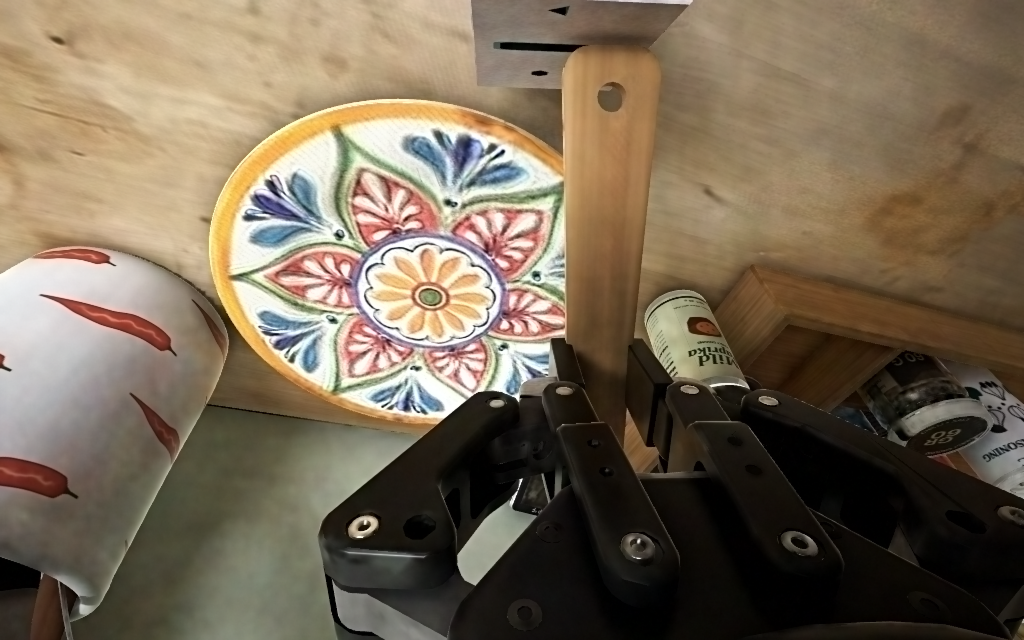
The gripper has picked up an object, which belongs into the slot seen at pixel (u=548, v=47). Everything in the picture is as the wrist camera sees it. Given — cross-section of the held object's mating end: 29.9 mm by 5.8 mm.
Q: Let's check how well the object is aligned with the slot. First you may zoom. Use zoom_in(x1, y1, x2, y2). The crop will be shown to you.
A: zoom_in(450, 10, 870, 430)
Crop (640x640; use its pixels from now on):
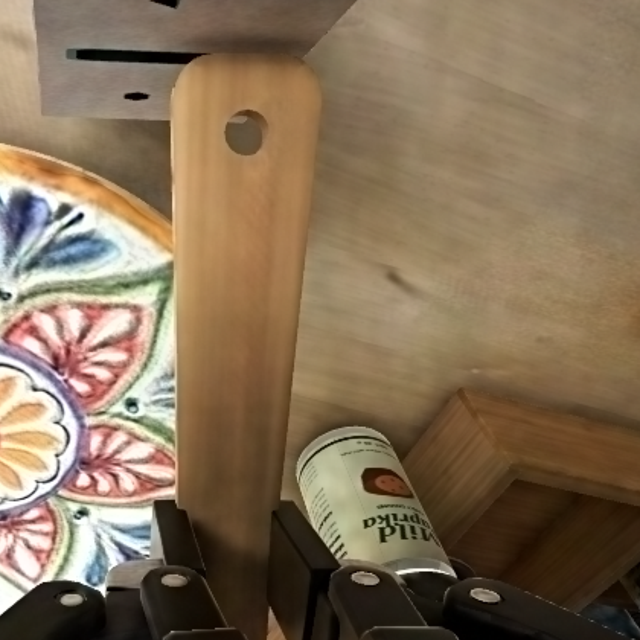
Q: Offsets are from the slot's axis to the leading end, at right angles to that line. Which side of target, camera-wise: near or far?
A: Near.
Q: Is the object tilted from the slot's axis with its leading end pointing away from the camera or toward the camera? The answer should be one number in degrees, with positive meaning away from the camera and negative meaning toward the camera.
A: -3
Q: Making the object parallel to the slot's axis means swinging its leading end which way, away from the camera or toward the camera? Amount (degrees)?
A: 3 degrees away
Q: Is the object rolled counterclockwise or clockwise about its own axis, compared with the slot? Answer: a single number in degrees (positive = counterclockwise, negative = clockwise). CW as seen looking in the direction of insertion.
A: +1
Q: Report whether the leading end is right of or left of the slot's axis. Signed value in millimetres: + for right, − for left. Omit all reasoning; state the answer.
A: +19.7
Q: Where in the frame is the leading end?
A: (247, 57)
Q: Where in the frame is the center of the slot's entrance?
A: (149, 57)
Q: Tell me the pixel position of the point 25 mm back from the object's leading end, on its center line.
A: (239, 191)
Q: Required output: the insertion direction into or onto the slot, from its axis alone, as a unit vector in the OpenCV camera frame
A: [0.02, -0.98, -0.21]
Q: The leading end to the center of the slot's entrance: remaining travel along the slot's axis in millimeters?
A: 2.1 mm
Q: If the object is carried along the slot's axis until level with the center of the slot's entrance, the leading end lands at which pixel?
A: (248, 45)
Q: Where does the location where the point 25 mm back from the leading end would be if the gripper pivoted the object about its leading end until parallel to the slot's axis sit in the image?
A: (240, 190)
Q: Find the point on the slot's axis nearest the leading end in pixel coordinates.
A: (149, 68)
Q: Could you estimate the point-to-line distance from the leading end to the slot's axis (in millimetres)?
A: 20.4
